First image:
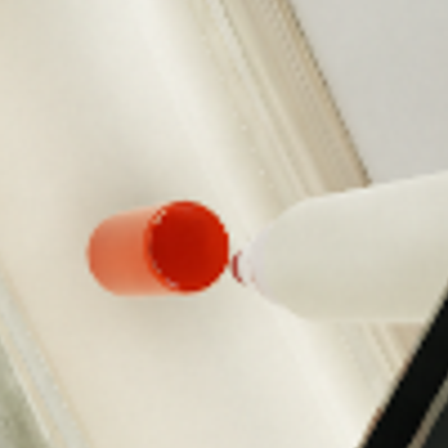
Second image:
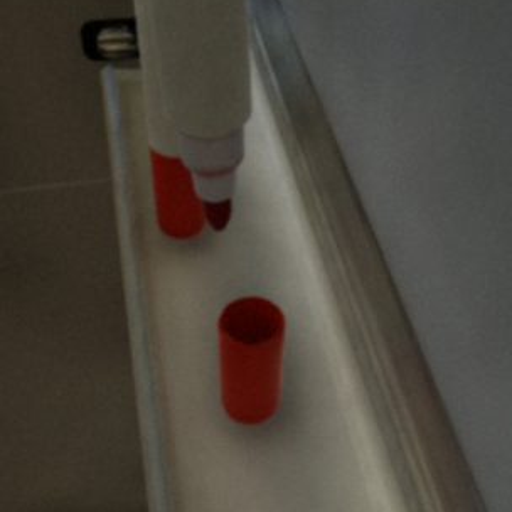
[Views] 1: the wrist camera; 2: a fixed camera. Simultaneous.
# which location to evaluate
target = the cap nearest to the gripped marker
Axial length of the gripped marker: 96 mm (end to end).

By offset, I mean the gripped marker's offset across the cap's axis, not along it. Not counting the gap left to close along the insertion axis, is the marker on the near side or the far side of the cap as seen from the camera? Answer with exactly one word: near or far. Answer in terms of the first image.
near
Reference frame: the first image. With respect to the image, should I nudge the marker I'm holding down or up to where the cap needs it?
up
